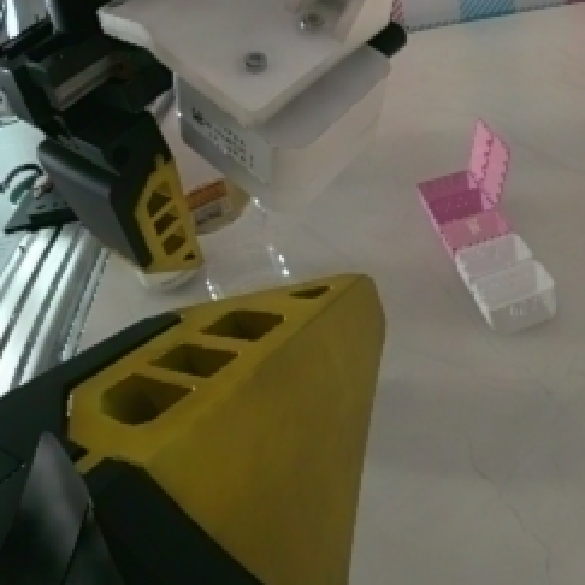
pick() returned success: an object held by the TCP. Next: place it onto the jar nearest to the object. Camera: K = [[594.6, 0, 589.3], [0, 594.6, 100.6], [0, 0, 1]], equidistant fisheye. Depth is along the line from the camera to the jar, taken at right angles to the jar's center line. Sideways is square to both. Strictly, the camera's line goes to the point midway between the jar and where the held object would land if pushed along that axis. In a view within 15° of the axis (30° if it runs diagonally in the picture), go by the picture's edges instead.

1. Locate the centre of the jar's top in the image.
(241, 263)

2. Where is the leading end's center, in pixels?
(225, 232)

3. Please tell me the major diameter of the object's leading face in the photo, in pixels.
91 px

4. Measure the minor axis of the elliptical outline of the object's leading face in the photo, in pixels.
55 px

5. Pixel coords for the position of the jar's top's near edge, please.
(251, 284)

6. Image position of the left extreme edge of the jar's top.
(206, 278)

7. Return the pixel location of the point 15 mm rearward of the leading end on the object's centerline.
(211, 203)

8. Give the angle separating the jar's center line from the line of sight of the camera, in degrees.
57.4°

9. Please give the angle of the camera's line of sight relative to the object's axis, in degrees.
55.7°

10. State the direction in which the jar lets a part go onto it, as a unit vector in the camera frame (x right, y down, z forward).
[0.04, 0.91, 0.41]

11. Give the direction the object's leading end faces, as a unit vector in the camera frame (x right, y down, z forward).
[0.03, 0.86, 0.51]

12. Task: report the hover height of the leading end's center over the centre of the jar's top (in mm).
15.8 mm

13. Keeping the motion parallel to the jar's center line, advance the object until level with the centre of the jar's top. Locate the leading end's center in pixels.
(238, 263)

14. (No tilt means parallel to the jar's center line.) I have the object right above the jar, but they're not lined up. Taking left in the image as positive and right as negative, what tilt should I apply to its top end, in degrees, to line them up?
-3.4°

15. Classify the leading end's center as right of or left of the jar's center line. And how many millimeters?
left, 1.4 mm

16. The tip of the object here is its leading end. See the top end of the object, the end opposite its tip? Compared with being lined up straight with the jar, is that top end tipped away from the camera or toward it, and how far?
Toward the camera, 5.0 degrees.

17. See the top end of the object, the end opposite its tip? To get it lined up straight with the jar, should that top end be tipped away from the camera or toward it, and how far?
Away from the camera, 5.0 degrees.
